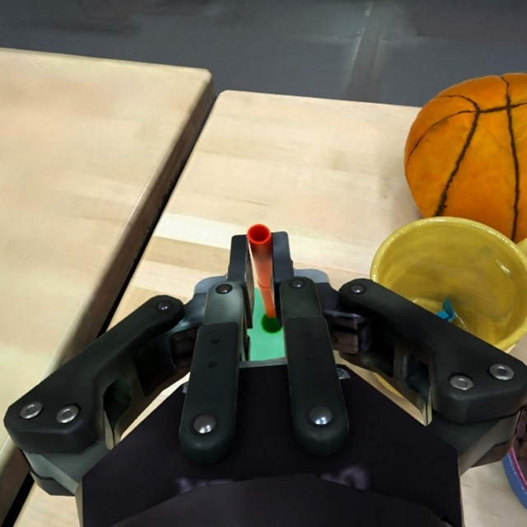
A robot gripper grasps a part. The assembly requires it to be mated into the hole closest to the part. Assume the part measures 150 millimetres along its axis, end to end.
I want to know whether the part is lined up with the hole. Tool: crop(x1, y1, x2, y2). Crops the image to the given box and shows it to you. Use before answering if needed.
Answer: crop(220, 280, 320, 380)
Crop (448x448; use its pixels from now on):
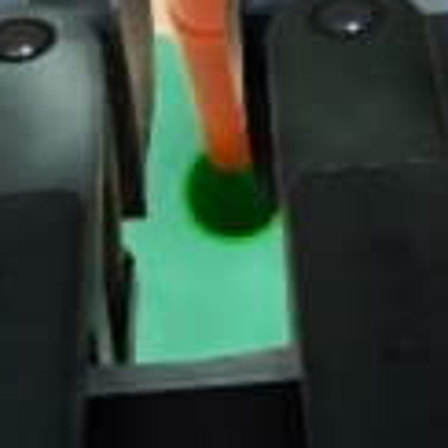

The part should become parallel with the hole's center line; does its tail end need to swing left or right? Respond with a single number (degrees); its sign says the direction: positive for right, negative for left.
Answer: -1

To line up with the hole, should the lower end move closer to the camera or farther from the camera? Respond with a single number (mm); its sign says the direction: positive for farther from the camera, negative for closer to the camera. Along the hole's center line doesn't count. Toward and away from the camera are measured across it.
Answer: -7

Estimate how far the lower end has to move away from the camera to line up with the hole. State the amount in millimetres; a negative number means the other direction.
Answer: -7

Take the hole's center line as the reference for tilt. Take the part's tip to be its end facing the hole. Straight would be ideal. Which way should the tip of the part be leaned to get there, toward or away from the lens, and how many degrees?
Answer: Toward the lens, 15°

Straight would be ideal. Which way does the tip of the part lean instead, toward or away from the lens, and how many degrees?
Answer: Away from the lens, 15°
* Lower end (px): (232, 137)
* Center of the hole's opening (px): (236, 189)
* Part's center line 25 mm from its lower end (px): (226, 103)
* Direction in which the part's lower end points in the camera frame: [0.05, 0.29, 0.96]
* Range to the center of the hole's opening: 32.2 cm
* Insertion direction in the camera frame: [0.12, 0.52, 0.84]
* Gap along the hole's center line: 2 mm
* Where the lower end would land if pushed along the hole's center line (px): (233, 144)
